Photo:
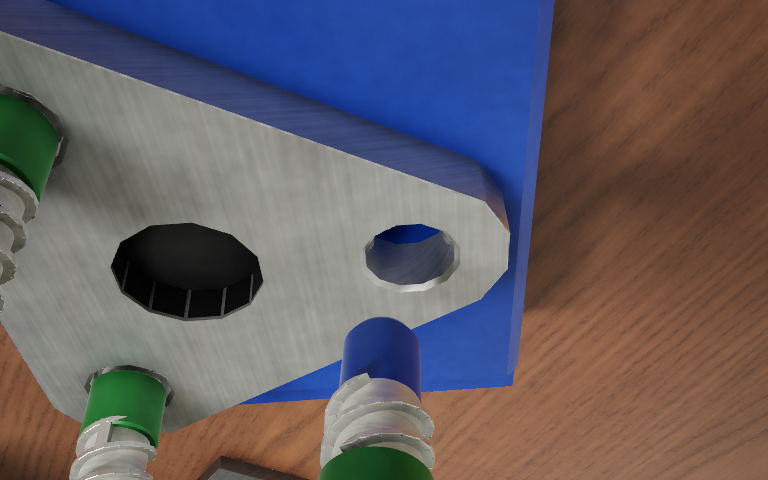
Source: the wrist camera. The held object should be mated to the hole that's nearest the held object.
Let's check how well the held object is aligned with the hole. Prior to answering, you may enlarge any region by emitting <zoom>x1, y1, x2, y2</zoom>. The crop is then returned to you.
<zoom>250, 80, 650, 480</zoom>
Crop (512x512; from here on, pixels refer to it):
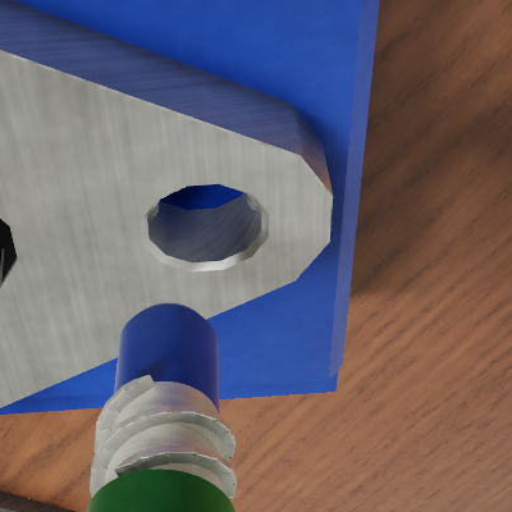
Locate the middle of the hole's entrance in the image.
(205, 229)
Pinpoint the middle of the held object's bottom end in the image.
(169, 333)
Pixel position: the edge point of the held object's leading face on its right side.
(212, 331)
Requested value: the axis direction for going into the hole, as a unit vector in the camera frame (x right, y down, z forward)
[-0.04, -0.72, 0.69]
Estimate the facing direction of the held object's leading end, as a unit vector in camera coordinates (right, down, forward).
[0.02, -0.54, 0.84]
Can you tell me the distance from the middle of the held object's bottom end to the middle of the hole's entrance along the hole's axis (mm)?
26.2
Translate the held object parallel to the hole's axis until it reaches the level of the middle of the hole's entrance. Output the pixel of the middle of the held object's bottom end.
(162, 215)
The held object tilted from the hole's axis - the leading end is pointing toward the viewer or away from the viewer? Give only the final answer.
away
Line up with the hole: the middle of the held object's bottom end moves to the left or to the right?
right
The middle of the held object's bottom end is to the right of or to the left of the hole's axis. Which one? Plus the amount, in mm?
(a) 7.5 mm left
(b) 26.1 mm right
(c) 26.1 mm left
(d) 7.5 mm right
a
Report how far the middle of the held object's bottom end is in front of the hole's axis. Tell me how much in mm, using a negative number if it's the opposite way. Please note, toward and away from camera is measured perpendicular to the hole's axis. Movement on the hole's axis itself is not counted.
+4.5
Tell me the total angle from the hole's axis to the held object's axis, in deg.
14
